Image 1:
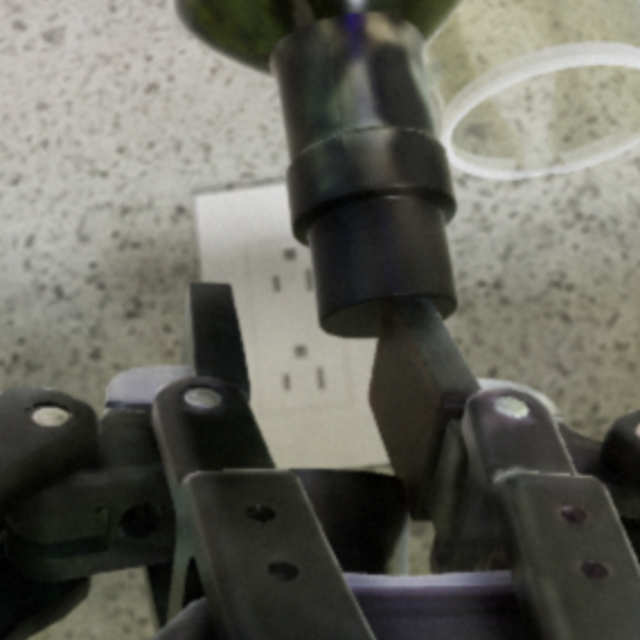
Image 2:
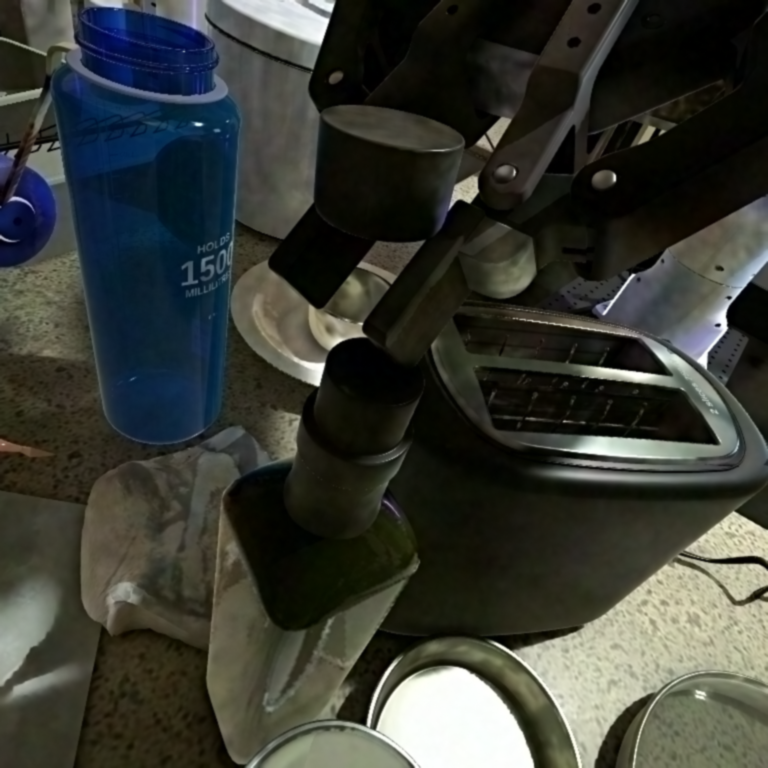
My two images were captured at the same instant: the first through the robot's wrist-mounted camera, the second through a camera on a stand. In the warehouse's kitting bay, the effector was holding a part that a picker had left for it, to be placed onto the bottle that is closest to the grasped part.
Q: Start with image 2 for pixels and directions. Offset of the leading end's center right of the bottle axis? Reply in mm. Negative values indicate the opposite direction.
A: -10.1
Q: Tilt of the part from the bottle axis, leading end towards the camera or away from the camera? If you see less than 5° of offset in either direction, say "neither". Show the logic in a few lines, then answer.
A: Leading end at (379, 214)
10 mm back along its center line: (386, 170)
If it were straight, that would be at (391, 172)
The difference has a component of 0.6 px away from the camera
At about 1.66 px/mm, that's 0.6 / 1.66 = 0.4 mm
Its tail end leans asin(0.4 / 10) = 2° that way, so its leading end points towards the camera
Final answer: neither
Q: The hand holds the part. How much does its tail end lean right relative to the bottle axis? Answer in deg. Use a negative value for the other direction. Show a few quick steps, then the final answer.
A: Leading end at (379, 214)
10 mm back along its center line: (386, 170)
If it were straight, that would be at (391, 172)
The difference has a component of 5.1 px left
At about 4.65 px/mm, that's 5.1 / 4.65 = 1.1 mm
Its tail end leans asin(1.1 / 10) = 6° that way, so its leading end points right
Final answer: -6
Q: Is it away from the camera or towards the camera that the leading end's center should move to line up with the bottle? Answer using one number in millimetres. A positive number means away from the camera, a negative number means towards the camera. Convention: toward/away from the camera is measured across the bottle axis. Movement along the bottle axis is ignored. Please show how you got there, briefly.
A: Image 2: leading end at (379, 214), bottle at (376, 369)
Image 1: leading end at (310, 481), bottle at (389, 318)
Let g be the gap along the axis, d the offset away from image 2's camera, and s the offset to the right in image 2
s ≈ -10.1 mm
In image 2 it looks 33.6 mm out along the axis: 0.76 g + 0.64 d + 0.04 s = 33.6
In image 1 it looks 23.1 mm out along the axis: 0.96 g - 0.28 d - 0.08 s = 23.1
Solving: g = 28.8 mm, d = 19.0 mm
Final answer: -19.0
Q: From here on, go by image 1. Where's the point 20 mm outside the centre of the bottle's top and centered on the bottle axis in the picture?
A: (403, 431)
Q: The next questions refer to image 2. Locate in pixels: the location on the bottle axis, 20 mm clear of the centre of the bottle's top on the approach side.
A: (400, 301)
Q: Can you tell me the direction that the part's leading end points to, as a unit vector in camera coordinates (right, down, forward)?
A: [-0.16, 0.75, 0.64]
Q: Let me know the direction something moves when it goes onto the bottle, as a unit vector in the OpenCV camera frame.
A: [-0.26, 0.70, 0.66]
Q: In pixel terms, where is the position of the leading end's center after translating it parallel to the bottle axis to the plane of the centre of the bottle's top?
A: (351, 314)
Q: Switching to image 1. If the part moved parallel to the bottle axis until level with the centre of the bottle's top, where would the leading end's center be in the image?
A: (292, 305)
